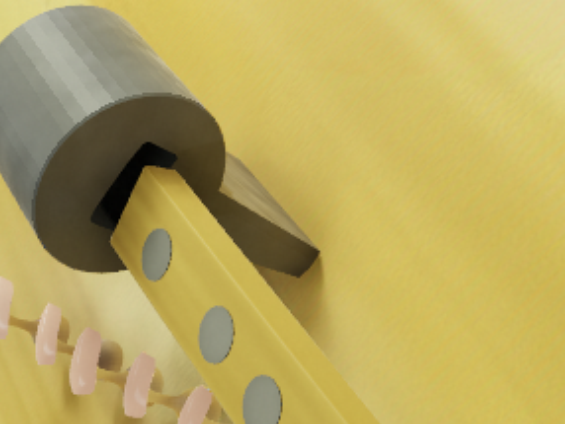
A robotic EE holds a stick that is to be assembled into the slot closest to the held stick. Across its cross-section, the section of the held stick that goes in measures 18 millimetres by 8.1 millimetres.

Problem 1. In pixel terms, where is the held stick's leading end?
(142, 205)

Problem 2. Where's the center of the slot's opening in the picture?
(132, 188)

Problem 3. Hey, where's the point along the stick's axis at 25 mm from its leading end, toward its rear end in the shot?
(194, 277)

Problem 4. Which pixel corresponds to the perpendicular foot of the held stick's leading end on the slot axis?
(137, 194)

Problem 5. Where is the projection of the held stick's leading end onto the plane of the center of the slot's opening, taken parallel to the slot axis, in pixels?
(137, 199)

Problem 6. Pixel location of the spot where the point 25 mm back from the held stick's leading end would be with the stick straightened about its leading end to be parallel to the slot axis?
(196, 280)

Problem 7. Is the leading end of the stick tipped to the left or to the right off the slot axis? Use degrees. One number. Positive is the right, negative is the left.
0

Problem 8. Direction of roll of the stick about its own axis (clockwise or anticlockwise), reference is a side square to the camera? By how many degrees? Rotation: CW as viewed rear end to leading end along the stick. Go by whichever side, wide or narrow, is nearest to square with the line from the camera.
anticlockwise, 36 degrees

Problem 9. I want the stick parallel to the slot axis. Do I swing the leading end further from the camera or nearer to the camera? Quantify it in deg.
nearer, 2 degrees

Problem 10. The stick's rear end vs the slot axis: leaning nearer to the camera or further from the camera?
nearer

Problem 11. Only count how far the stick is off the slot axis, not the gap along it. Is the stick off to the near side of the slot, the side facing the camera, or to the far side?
far

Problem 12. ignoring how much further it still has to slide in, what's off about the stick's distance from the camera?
it's too far

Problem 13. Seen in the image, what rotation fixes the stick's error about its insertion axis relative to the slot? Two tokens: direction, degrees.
clockwise 13
